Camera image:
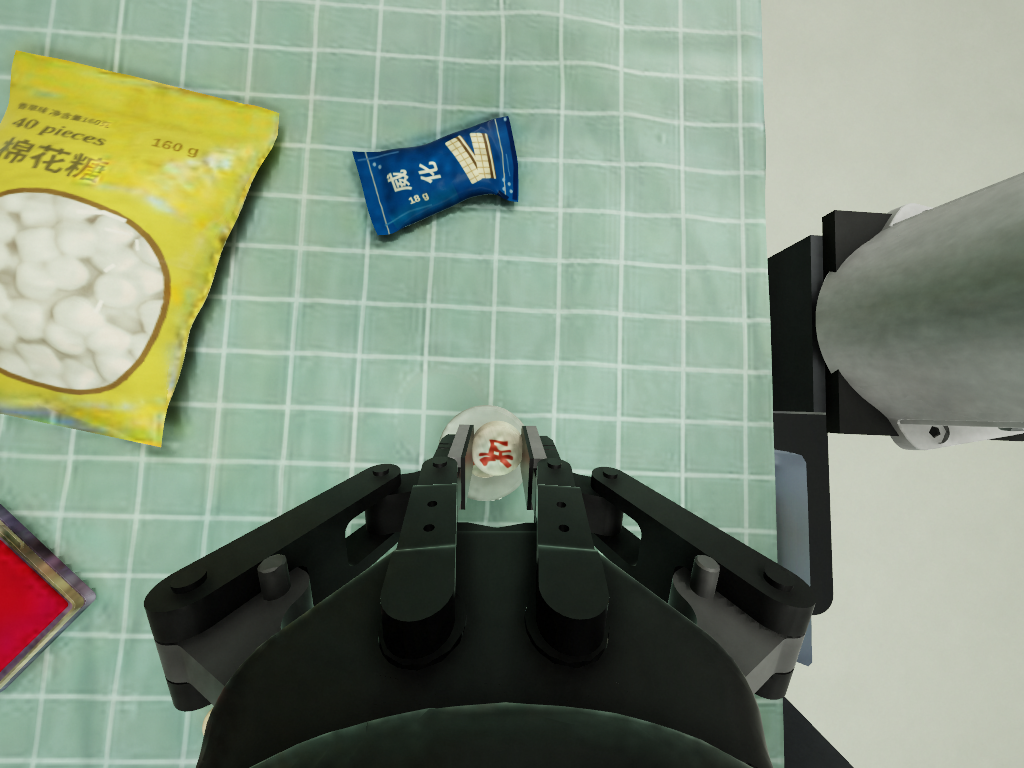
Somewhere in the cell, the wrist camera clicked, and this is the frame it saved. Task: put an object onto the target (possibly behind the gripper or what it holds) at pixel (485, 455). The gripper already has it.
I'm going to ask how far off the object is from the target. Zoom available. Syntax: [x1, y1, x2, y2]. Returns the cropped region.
[430, 380, 560, 510]
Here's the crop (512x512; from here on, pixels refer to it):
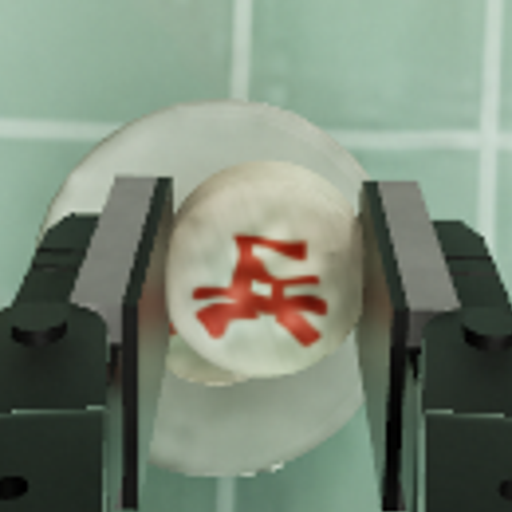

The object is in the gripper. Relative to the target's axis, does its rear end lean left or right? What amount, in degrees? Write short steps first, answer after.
Leading end at [265, 251]
10 mm back along its center line: [264, 284]
If it were straight, that would be at [264, 261]
The difference has a component of 0.3 px right
At about 8.46 px/mm, that's 0.3 / 8.46 = 0.0 mm
Its rear end leans asin(0.0 / 10) = 0° that way
So: 0°

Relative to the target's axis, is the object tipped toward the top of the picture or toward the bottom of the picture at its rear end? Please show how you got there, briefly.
Leading end at [265, 251]
10 mm back along its center line: [264, 284]
If it were straight, that would be at [264, 261]
The difference has a component of 22.8 px toward the bottom of the picture
At about 8.55 px/mm, that's 22.8 / 8.55 = 2.7 mm
Its rear end leans asin(2.7 / 10) = 16° that way, so its leading end points toward the top of the picture
So: Down

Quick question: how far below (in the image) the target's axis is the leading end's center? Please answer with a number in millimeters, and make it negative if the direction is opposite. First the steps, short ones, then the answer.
Leading end at [265, 251], target at [217, 296]
Gap along the axis ≈ 17.7 mm
Pushed straight on, it lands at [266, 235]
Its miss has a component of 60.2 px toward the top of the picture
Scale that way ≈ 7.23 px/mm
Offset = 60.2 / 7.23 = 8.3 mm
So: -8.3

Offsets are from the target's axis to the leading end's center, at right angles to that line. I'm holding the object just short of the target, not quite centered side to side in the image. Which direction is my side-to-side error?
Rightward.

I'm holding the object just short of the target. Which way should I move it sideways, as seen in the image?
Left.
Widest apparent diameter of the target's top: 180 px
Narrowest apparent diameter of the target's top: 175 px
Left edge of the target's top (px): [128, 296]
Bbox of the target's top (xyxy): [128, 207, 304, 385]
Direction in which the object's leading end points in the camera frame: [-0.04, -0.20, 0.98]
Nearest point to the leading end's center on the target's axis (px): [211, 318]
